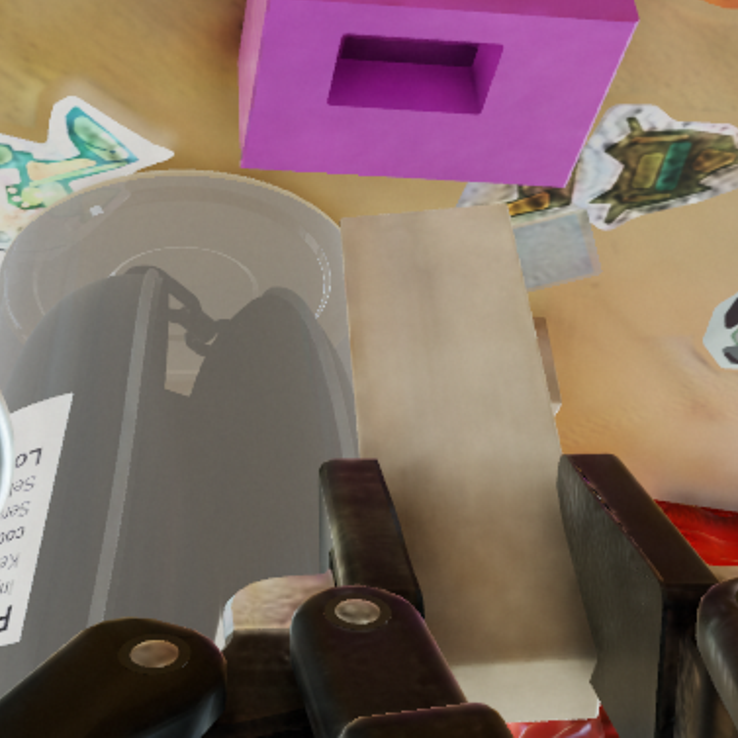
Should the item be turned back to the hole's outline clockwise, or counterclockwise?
clockwise

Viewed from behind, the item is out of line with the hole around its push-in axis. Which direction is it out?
Counterclockwise

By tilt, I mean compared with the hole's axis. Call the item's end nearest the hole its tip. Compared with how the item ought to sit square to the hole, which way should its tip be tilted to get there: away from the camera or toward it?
Toward it

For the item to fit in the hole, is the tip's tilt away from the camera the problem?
Yes

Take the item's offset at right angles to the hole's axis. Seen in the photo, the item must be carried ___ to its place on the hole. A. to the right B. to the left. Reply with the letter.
A

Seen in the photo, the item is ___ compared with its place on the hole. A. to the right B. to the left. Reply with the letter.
B

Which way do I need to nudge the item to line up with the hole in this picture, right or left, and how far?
Right, 2.0 mm

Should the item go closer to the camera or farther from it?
Closer

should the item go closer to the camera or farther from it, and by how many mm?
closer to the camera, 1.6 mm

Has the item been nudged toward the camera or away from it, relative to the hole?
Away from it

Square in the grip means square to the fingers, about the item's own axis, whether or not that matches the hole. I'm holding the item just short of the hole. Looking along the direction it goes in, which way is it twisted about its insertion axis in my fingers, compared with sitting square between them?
Counterclockwise
